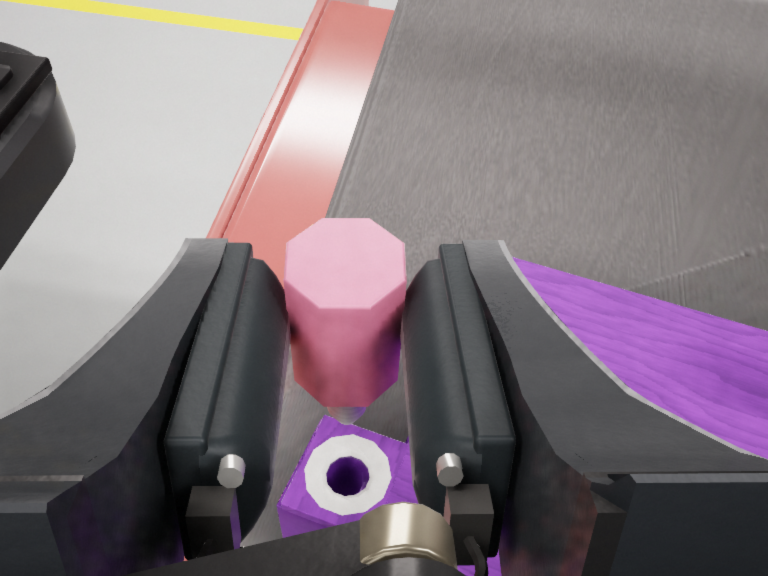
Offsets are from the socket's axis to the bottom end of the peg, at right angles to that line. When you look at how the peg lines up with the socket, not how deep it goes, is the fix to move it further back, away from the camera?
No
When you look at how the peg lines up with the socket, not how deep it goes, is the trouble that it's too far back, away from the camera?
Yes
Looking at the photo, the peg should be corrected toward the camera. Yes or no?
Yes
